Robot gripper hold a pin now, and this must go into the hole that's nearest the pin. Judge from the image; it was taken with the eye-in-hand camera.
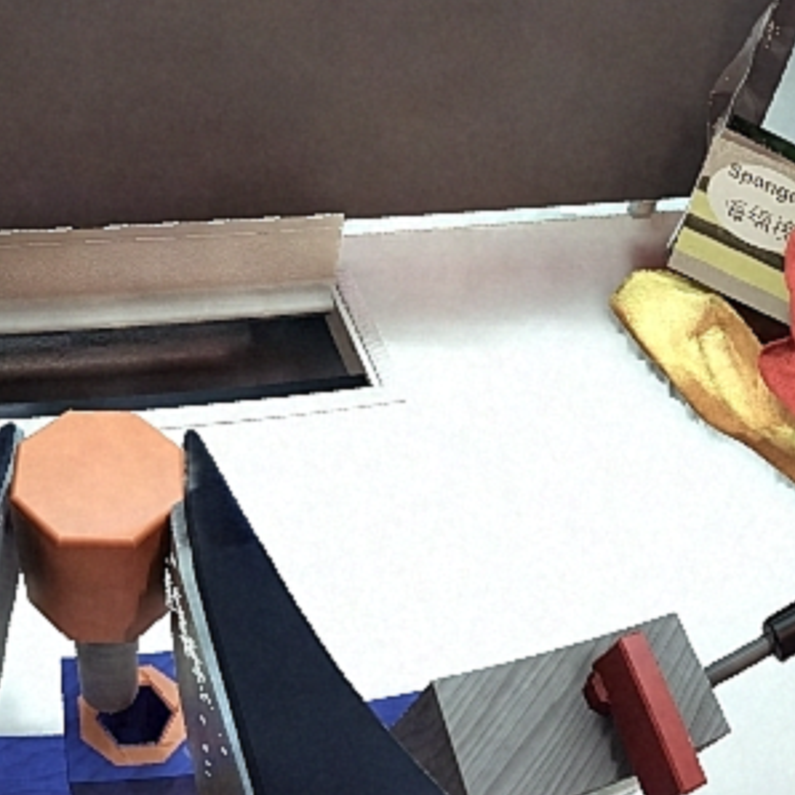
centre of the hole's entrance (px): [134, 714]
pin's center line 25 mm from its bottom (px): [106, 640]
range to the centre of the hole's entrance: 16.0 cm
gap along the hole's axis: 4.0 mm
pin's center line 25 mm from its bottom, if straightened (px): [107, 645]
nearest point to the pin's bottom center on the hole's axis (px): [135, 707]
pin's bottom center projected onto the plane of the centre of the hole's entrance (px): [110, 704]

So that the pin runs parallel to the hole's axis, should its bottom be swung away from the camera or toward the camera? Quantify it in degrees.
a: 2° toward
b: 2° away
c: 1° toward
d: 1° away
b

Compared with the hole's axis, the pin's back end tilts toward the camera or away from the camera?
away

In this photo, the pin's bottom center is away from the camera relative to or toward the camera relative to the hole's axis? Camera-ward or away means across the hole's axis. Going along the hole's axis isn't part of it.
away

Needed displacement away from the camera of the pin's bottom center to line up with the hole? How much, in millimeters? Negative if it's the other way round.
-2.0

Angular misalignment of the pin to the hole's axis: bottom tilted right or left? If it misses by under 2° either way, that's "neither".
neither

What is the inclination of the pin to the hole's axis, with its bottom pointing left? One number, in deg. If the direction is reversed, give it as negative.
-1
